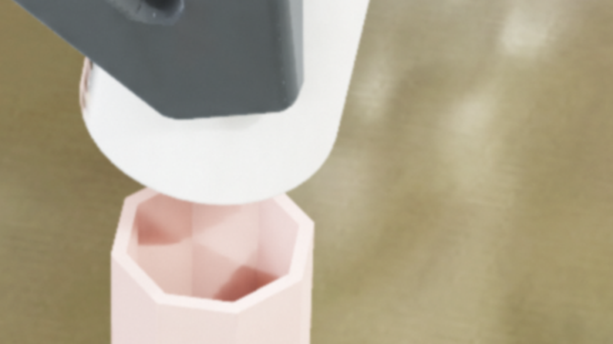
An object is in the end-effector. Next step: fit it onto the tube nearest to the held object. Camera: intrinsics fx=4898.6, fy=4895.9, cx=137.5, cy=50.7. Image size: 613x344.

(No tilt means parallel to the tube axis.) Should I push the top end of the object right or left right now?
Left
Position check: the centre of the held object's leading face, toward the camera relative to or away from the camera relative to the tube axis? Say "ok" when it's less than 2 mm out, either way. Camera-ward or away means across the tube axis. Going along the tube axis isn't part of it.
Away
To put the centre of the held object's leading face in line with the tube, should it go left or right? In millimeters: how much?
Right, 0.7 mm
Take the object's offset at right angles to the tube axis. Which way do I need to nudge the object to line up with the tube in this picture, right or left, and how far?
Right, 0.7 mm
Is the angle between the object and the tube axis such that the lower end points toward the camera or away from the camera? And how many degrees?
Away, 1°
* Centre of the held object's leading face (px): (208, 111)
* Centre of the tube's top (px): (213, 238)
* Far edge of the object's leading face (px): (209, 18)
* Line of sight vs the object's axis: 44°
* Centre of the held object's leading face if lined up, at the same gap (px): (214, 151)
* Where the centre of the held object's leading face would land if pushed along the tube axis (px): (206, 198)
